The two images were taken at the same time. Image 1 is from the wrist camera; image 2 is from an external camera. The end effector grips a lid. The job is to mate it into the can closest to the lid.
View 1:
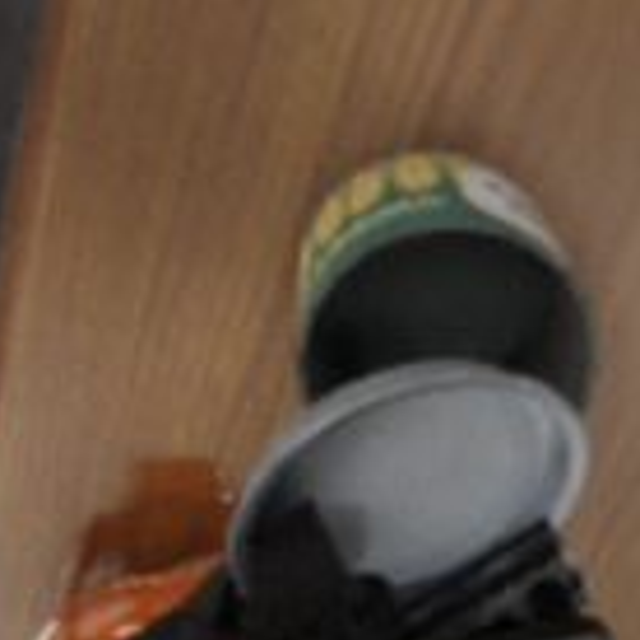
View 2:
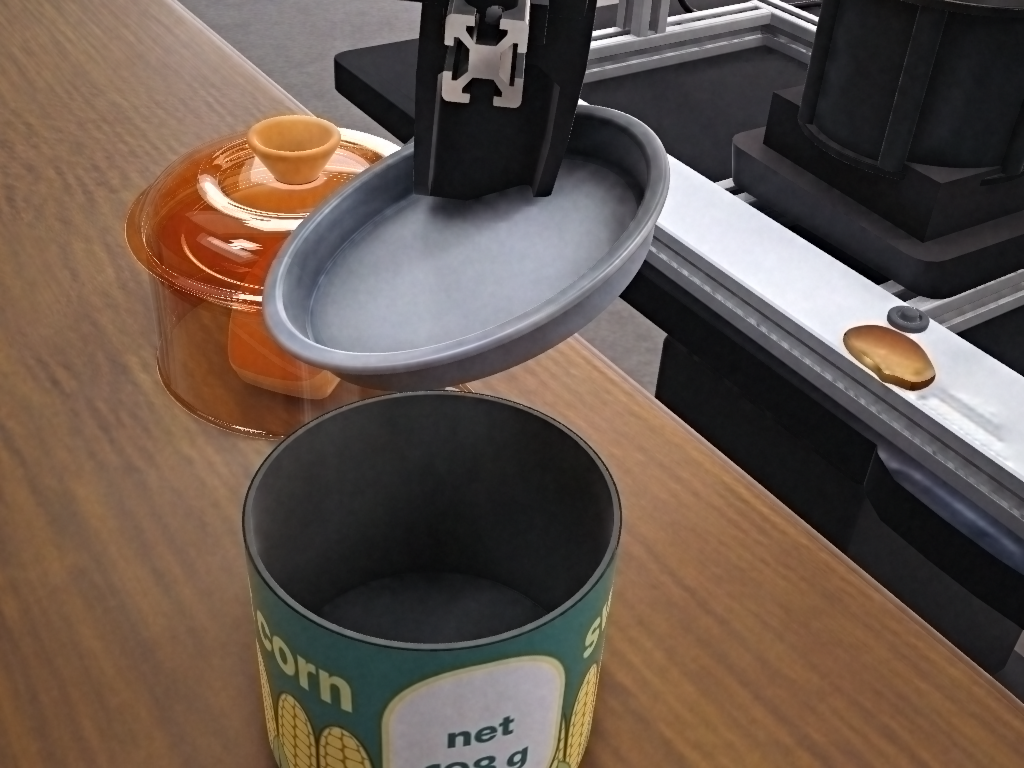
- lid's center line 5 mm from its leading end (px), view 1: [409, 505]
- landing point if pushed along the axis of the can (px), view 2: [468, 458]
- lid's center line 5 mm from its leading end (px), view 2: [465, 239]

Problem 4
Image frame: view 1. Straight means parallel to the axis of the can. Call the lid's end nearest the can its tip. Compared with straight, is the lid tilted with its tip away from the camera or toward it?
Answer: It's tilted with its tip toward the camera.

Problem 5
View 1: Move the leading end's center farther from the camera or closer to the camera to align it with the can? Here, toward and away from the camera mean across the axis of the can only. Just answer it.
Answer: closer
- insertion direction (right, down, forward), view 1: [0.00, -0.62, 0.78]
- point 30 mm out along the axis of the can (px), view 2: [437, 362]

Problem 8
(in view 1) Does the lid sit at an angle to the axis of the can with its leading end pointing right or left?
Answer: left

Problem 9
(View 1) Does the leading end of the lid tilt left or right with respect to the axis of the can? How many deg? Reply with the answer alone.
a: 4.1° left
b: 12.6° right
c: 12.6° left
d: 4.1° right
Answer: c
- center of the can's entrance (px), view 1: [449, 365]
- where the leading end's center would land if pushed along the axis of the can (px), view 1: [387, 380]
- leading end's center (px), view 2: [476, 264]
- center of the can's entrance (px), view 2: [434, 504]
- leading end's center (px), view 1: [399, 484]

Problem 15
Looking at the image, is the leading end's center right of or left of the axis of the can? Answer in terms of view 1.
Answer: left

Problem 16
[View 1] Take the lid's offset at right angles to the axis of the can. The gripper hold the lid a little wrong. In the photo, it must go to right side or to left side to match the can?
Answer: Right side

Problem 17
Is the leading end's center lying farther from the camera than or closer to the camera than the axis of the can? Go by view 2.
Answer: farther
